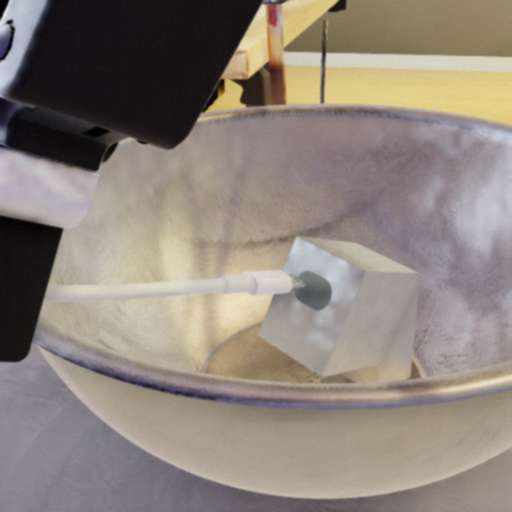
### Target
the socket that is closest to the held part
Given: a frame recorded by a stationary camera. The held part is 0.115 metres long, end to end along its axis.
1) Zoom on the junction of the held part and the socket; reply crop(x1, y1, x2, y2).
crop(220, 170, 360, 310)
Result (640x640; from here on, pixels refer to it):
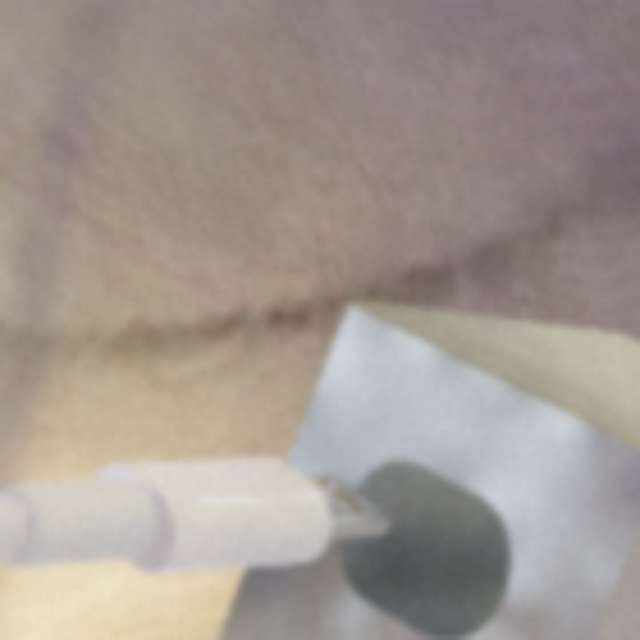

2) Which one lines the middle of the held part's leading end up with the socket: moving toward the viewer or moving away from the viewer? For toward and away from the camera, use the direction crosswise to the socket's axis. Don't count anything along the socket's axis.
toward

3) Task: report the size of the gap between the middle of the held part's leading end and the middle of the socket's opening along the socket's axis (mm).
0.6

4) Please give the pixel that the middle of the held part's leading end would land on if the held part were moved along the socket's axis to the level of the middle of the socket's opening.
(368, 504)

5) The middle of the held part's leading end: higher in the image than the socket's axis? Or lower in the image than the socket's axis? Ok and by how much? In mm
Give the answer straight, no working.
2.9 mm higher

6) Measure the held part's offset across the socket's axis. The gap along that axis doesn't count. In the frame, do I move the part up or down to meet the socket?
down

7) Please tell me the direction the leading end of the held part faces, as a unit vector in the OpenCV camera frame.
[0.77, -0.01, 0.63]

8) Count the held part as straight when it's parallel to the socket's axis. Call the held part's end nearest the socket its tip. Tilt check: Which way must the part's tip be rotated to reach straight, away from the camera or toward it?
The tip must be rotated 15° away from the camera.

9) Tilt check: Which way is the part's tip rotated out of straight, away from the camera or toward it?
The tip is rotated 15° toward the camera.

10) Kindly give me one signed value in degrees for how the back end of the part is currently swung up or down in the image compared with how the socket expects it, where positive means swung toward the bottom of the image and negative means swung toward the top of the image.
+2°

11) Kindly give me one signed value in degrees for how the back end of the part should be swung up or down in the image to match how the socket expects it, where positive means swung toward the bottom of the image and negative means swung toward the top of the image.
-2°

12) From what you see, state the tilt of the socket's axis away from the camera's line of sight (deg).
31

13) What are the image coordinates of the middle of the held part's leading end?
(363, 504)

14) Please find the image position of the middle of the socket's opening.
(423, 550)
